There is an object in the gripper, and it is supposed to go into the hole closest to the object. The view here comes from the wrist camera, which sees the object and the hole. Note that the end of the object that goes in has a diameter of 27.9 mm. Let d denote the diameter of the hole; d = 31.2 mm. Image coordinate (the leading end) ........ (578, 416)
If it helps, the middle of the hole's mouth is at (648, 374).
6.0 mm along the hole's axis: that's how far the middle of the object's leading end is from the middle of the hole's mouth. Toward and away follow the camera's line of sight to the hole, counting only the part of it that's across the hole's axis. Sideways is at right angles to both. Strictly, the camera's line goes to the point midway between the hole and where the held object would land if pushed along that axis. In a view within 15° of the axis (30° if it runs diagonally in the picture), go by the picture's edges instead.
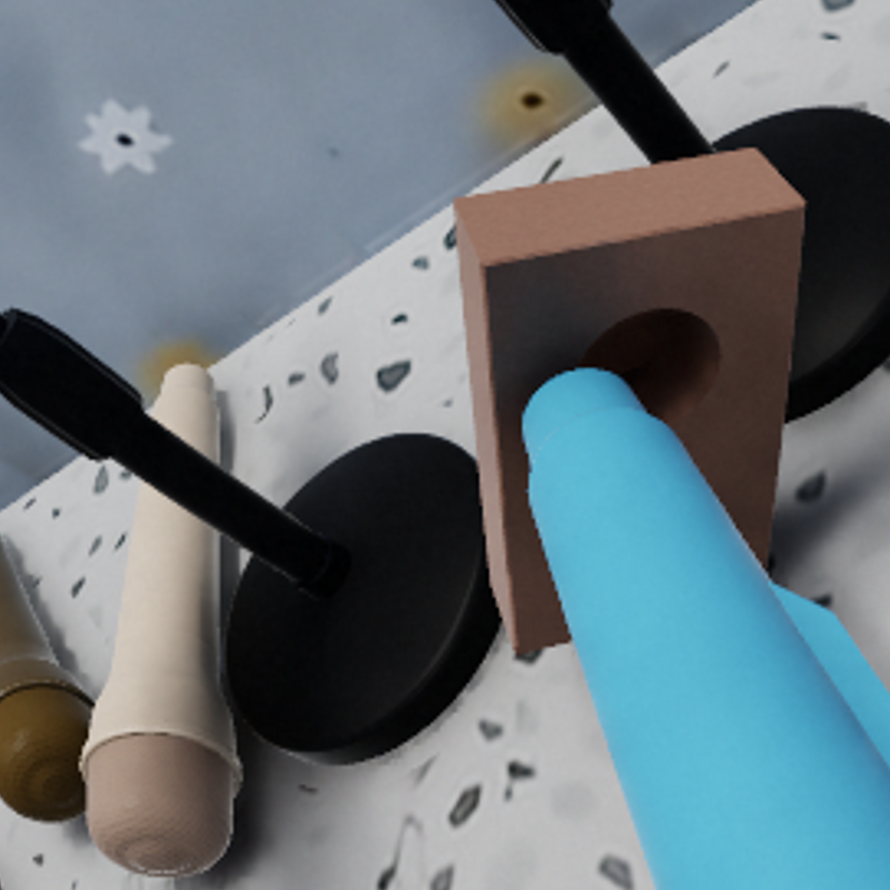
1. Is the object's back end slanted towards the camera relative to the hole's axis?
Yes

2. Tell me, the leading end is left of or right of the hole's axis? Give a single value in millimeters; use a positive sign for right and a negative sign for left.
-16

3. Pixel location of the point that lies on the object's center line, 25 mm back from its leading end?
(612, 489)

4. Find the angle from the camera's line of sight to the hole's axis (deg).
43.0

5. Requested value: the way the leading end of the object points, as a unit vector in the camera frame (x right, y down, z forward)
[-0.24, -0.35, 0.90]

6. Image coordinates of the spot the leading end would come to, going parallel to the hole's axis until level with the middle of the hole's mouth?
(569, 397)
